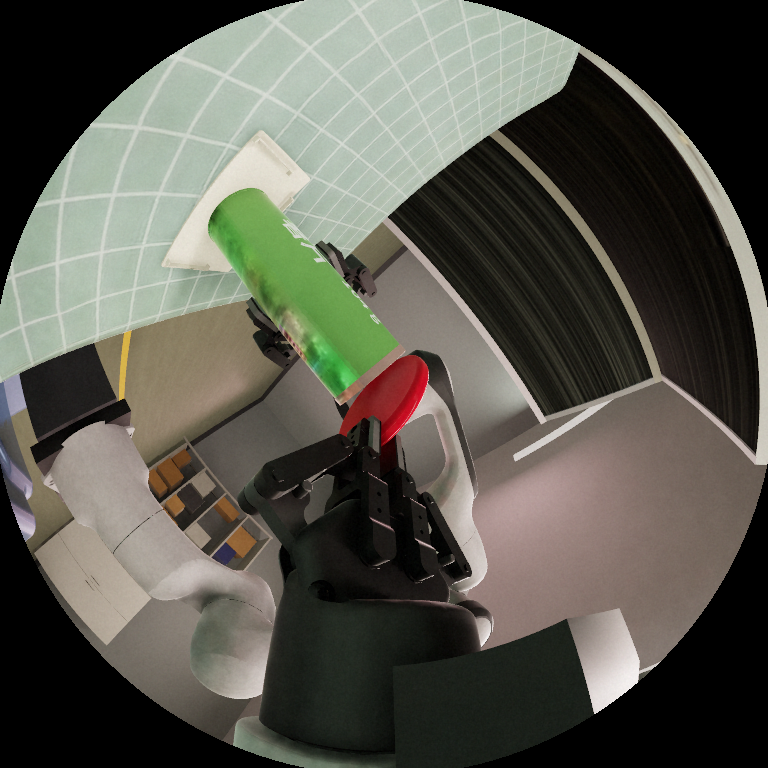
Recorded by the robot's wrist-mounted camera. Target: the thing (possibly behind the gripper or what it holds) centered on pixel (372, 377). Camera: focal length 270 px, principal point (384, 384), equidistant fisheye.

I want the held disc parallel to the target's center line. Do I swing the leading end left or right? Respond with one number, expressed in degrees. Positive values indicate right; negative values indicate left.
9.2

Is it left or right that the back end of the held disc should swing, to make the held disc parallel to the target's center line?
Left

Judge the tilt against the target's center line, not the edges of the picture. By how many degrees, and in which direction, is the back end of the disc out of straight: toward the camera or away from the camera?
13.7°, away from the camera

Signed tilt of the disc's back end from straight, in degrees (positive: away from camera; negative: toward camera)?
+13.7°

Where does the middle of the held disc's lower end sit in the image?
(375, 399)

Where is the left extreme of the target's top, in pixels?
(340, 405)

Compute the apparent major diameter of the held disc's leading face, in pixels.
119 px

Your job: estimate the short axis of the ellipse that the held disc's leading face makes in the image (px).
40 px

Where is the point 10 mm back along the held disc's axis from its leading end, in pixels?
(383, 406)

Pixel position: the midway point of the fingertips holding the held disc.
(376, 439)

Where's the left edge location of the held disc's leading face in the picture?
(337, 442)

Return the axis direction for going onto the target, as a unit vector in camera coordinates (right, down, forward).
[-0.64, -0.76, -0.08]

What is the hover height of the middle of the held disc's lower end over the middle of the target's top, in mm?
14.5 mm

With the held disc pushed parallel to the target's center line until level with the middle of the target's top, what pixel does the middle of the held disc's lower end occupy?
(363, 385)

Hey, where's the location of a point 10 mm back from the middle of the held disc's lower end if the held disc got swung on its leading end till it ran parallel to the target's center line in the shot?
(383, 408)

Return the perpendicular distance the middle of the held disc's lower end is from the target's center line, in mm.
10.3 mm
